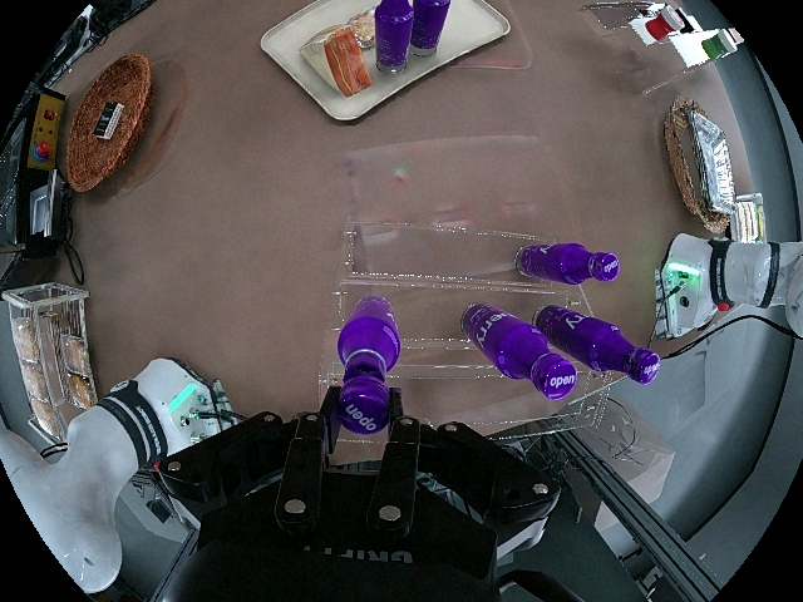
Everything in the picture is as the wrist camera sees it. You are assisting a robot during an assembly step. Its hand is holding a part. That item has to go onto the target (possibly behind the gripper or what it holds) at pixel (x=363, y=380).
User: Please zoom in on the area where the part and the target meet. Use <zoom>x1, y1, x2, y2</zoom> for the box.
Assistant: <zoom>300, 310, 430, 440</zoom>
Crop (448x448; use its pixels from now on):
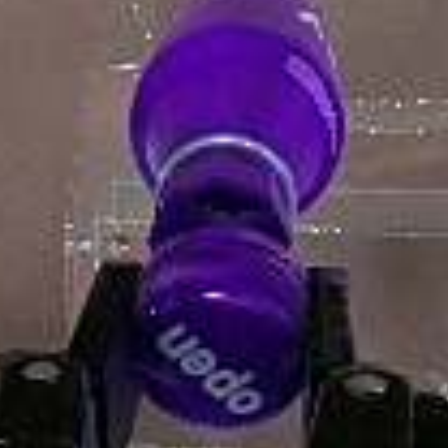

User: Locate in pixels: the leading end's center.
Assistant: (225, 300)

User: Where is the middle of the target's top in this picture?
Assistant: (219, 242)

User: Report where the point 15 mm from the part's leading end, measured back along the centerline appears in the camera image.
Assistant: (218, 357)

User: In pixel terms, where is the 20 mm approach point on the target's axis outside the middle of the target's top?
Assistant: (211, 296)

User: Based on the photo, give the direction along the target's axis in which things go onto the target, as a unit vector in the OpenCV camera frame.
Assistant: [-0.06, -0.15, 0.99]

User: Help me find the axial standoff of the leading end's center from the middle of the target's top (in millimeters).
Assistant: 7 mm

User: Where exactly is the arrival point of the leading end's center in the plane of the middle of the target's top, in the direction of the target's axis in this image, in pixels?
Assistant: (227, 283)

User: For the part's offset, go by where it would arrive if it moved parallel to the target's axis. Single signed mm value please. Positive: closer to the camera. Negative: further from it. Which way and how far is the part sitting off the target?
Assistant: -7

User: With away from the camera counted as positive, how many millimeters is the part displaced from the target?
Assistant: 7 mm

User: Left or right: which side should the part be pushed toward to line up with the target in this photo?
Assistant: left

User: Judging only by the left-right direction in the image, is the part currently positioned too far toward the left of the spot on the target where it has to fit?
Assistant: No

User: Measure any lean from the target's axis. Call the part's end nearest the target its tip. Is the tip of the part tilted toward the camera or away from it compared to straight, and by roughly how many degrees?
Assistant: Toward the camera, 8°

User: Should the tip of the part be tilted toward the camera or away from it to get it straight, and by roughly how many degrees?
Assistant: Away from the camera, 8°

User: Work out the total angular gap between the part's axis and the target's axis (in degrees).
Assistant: 8°

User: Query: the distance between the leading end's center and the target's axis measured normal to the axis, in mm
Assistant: 8 mm
